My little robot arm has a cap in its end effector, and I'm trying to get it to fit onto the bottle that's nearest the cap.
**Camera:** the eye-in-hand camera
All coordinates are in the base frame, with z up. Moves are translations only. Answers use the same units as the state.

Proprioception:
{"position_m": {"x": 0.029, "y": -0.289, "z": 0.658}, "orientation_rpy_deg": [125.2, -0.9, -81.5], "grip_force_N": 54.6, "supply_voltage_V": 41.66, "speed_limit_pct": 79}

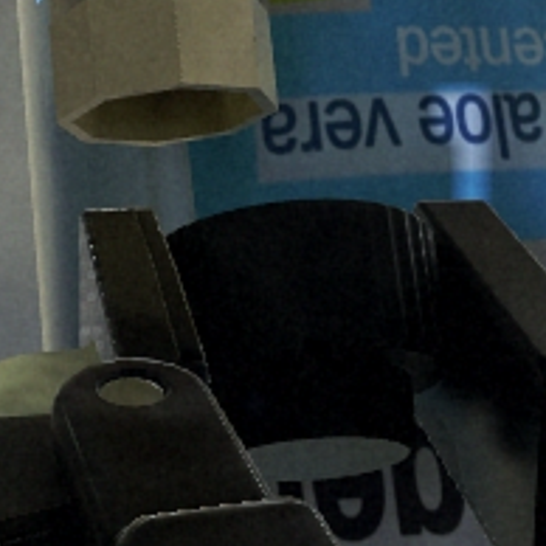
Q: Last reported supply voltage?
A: 41.66 V
